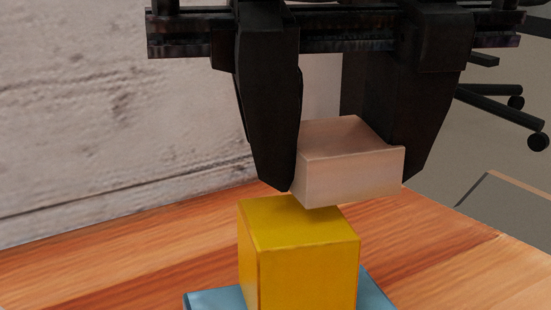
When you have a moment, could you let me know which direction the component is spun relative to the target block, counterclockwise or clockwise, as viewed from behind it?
Counterclockwise
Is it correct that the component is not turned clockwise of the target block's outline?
Yes
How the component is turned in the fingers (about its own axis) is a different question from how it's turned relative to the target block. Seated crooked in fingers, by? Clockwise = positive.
-9°
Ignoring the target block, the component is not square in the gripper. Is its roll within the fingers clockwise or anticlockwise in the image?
Anticlockwise
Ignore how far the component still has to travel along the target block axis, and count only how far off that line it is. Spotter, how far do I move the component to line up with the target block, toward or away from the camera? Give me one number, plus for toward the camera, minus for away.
+14.8 mm
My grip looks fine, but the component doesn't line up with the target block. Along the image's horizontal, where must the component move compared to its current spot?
To the left of it.
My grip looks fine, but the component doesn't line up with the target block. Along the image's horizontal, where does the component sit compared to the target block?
To the right of it.
